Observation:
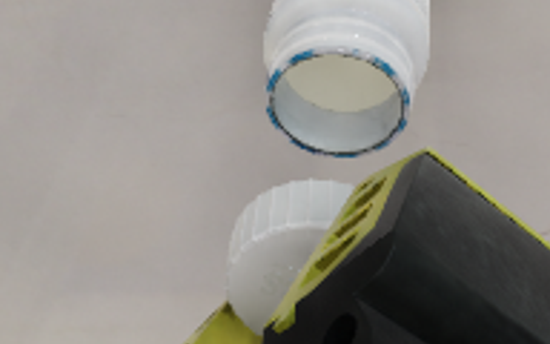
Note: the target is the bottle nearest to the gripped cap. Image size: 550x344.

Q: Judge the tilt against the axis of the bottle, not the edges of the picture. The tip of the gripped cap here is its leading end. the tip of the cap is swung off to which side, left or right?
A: left

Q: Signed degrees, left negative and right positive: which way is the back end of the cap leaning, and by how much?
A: +4°

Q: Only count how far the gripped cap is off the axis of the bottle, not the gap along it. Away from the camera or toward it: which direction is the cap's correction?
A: Toward the camera.

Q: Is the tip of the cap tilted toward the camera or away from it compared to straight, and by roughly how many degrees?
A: Away from the camera, 11°
